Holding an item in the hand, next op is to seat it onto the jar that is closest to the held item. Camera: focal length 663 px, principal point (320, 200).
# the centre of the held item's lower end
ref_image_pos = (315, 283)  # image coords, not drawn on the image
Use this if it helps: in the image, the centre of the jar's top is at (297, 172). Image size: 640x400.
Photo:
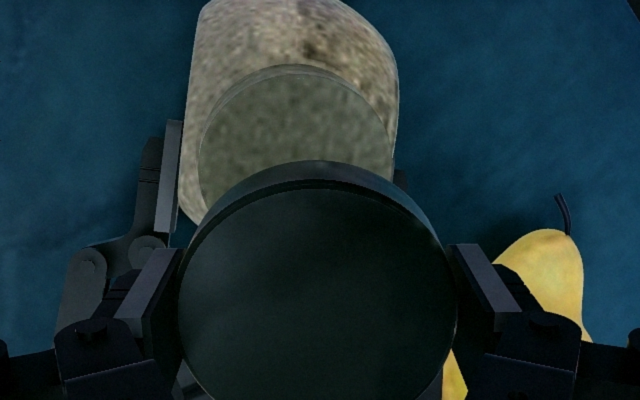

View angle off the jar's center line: 20 deg
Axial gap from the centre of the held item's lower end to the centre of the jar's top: 37.1 mm
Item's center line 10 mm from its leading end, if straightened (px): (320, 304)
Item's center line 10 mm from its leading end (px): (315, 302)

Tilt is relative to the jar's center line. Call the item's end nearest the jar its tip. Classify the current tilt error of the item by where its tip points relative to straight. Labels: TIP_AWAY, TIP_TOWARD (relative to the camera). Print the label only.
TIP_AWAY

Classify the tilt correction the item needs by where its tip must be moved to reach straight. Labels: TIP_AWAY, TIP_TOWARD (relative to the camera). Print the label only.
TIP_TOWARD

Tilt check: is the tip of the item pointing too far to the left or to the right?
right
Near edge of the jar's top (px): (271, 76)
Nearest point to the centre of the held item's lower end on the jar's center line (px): (312, 226)

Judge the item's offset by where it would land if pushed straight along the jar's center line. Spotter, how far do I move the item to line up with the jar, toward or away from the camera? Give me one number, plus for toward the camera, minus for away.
+14.3 mm

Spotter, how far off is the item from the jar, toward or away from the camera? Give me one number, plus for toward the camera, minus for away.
-14.3 mm
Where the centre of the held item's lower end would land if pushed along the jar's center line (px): (299, 220)
